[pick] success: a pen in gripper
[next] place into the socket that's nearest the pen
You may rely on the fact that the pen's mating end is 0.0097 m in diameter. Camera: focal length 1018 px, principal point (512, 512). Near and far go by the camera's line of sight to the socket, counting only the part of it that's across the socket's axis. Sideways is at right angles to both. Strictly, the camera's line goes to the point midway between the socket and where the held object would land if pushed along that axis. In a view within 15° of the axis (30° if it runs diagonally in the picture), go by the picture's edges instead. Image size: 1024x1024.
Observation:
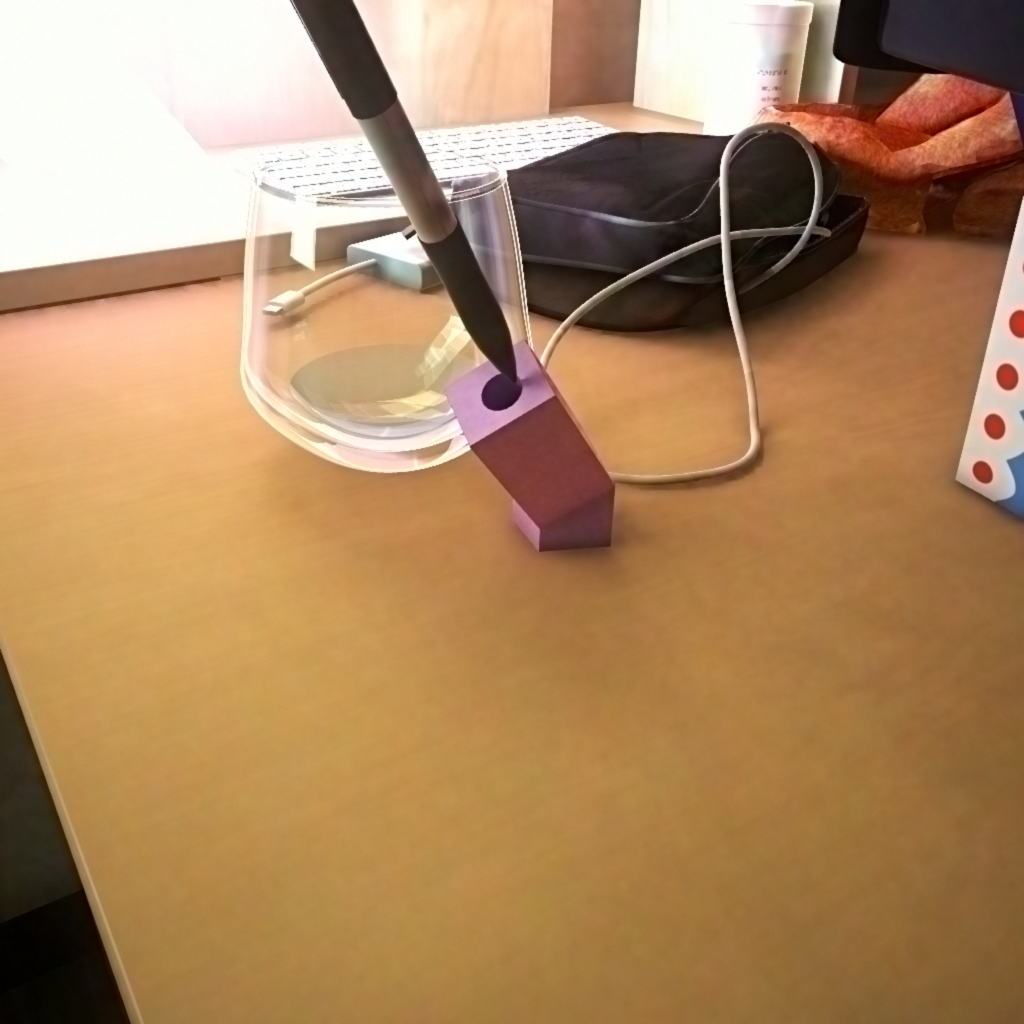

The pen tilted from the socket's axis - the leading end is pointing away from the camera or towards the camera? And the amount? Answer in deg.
5.5° towards

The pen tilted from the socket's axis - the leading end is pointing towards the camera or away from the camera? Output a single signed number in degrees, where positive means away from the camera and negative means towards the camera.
-5.5

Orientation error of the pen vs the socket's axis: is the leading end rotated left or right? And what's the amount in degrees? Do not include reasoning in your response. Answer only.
6.1° left

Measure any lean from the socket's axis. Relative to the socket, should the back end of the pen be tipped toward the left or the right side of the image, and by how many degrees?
Toward the left side, 6.1 degrees
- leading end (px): (514, 380)
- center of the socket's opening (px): (501, 391)
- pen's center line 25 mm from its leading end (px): (479, 311)
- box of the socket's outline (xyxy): [481, 372, 522, 410]
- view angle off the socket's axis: 40.4°
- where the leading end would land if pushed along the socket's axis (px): (517, 384)
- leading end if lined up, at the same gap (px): (499, 388)
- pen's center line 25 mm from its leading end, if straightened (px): (474, 323)
